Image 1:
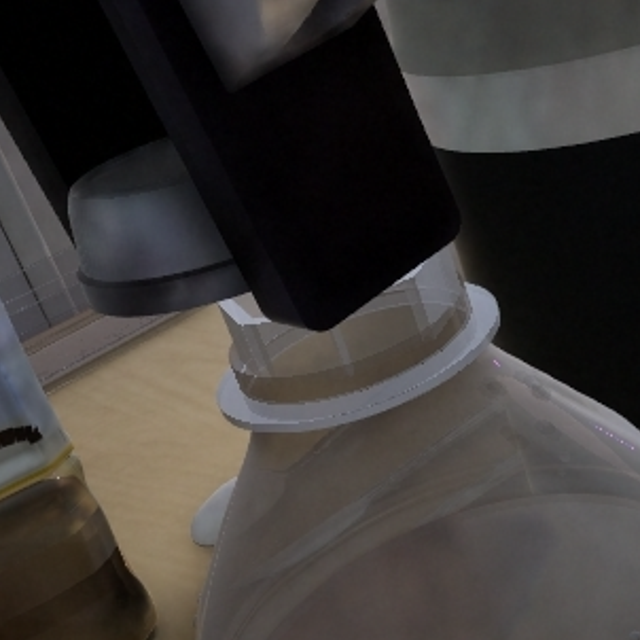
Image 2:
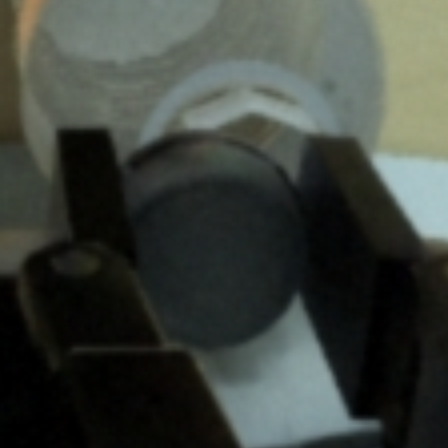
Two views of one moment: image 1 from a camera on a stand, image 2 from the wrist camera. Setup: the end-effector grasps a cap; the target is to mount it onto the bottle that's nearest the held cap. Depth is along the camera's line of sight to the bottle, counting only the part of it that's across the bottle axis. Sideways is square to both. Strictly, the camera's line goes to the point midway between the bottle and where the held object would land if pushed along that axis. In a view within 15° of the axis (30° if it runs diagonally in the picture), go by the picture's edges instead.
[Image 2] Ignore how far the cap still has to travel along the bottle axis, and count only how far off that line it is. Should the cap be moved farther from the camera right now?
No
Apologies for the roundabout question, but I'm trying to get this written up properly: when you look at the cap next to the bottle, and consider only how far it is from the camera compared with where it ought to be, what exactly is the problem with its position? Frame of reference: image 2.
It's too far from the camera
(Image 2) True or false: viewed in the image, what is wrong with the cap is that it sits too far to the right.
False
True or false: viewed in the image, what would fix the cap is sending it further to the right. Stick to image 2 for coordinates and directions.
True
